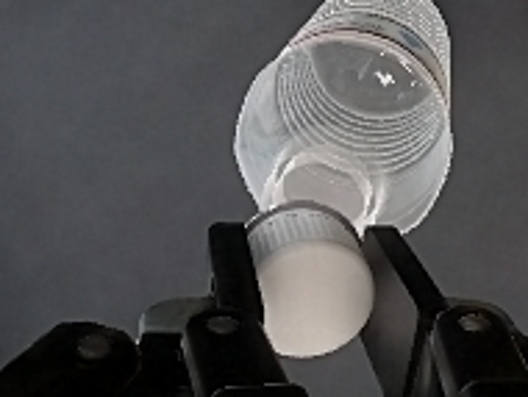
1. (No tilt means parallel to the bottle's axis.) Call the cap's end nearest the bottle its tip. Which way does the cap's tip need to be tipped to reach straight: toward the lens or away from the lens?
Toward the lens, by 5°.
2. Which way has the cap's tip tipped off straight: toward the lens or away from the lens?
Away from the lens, by 5°.
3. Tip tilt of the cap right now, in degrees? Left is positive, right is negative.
+18°
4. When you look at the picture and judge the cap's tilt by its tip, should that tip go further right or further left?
The tip should go further right.
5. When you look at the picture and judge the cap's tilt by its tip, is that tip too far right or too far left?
The tip is too far left.
